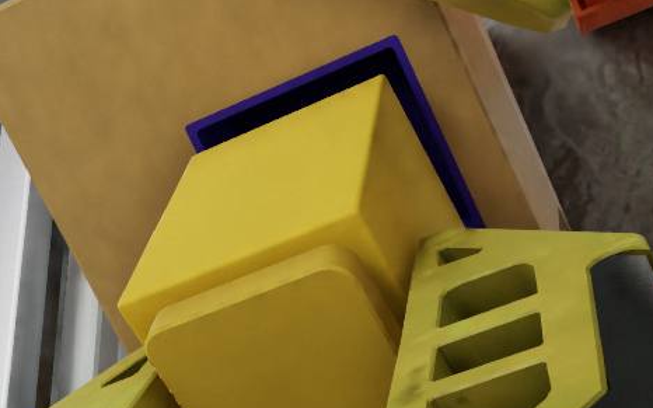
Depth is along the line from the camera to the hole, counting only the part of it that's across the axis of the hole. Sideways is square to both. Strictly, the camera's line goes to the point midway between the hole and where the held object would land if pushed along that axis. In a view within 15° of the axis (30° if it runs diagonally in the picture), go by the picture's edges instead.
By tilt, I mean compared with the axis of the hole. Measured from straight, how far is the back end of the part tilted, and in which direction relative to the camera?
7°, away from the camera
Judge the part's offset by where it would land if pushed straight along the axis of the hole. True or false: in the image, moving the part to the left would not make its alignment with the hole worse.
True
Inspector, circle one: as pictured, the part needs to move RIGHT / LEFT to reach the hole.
Left
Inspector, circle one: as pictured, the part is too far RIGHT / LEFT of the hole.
Right
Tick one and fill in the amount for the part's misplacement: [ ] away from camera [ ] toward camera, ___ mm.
Away from camera, 1.5 mm
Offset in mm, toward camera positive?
-1.5 mm
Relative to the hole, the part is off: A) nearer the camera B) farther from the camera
B
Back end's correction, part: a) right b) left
b
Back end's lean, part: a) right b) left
a
